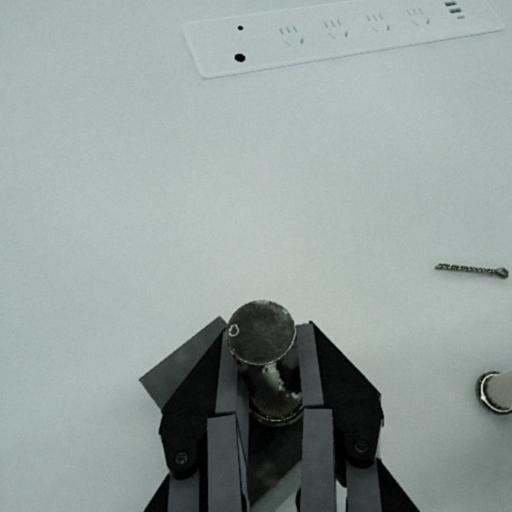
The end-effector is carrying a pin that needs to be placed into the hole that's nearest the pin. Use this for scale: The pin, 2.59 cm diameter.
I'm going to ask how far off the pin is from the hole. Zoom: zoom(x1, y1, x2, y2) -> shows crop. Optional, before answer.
zoom(110, 242, 380, 512)
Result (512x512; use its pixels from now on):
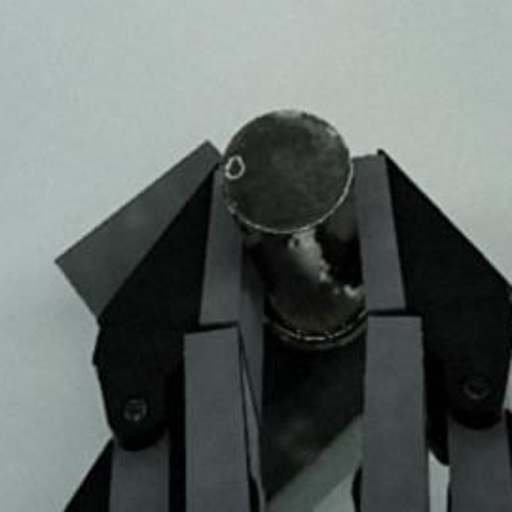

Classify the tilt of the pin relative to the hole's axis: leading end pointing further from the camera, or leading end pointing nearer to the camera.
further

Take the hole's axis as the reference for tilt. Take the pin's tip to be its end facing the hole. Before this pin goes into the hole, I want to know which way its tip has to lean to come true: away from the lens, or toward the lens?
Toward the lens

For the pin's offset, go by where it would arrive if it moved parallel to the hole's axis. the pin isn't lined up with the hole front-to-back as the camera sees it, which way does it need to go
forward, toward the camera

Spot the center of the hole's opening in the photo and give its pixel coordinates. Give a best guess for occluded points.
[254, 337]

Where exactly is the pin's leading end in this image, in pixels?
[317, 287]

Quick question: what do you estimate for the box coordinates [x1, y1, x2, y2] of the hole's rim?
[191, 274, 319, 405]

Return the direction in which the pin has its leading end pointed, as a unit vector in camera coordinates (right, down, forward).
[0.11, 0.51, 0.85]

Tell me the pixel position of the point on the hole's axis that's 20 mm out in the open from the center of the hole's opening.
[240, 305]

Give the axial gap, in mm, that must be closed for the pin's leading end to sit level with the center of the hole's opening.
5.1 mm

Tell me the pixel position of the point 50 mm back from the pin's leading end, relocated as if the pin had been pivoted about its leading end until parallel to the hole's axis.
[291, 182]

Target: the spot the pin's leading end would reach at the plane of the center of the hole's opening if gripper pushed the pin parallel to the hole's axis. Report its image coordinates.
[319, 296]
